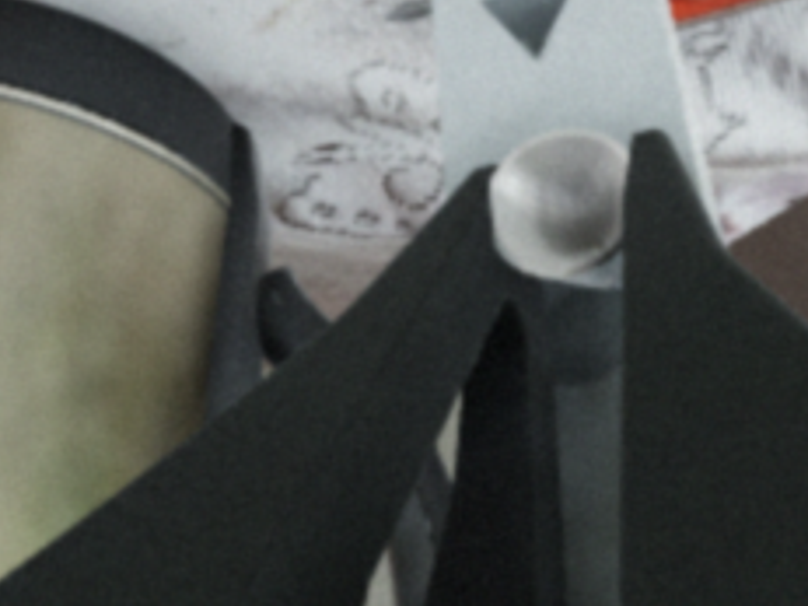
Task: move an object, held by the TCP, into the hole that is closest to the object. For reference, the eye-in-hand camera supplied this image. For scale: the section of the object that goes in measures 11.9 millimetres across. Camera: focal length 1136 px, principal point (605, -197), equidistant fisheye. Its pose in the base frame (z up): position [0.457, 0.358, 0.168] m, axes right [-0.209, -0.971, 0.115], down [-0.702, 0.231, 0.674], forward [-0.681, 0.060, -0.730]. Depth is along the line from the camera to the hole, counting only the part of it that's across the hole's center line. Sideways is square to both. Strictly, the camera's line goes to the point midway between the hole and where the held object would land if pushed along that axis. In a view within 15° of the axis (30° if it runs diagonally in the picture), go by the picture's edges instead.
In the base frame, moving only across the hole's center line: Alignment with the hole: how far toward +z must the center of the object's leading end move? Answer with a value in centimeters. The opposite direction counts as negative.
+0.53
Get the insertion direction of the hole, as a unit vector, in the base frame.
[-1.00, 0.00, 0.00]
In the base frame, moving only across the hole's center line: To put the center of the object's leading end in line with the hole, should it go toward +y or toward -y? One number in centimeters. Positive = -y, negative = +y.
-0.43
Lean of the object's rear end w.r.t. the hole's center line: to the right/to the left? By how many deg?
Left, 1 deg
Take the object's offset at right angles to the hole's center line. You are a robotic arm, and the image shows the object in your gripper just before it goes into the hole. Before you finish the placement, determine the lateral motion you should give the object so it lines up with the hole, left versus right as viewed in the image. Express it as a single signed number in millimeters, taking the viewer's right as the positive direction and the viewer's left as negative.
-6.0 mm
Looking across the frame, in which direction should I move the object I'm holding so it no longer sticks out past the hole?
To the left.
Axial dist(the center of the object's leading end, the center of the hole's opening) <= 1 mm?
Yes
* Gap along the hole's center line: 0.06 cm
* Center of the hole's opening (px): (573, 316)
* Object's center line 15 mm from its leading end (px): (573, 214)
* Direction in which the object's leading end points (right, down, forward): [0.21, 0.67, 0.71]
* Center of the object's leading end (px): (605, 264)
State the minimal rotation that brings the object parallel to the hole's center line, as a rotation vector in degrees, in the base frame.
[0, 3, 0]
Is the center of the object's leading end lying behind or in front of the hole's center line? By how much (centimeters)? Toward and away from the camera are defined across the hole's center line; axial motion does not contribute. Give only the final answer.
Behind, 0.32 cm
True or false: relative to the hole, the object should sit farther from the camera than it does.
False
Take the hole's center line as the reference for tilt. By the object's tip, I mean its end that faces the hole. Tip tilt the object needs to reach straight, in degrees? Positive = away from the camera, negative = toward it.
-2°
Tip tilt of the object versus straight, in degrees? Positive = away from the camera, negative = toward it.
+2°
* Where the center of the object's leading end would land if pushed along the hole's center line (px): (606, 266)
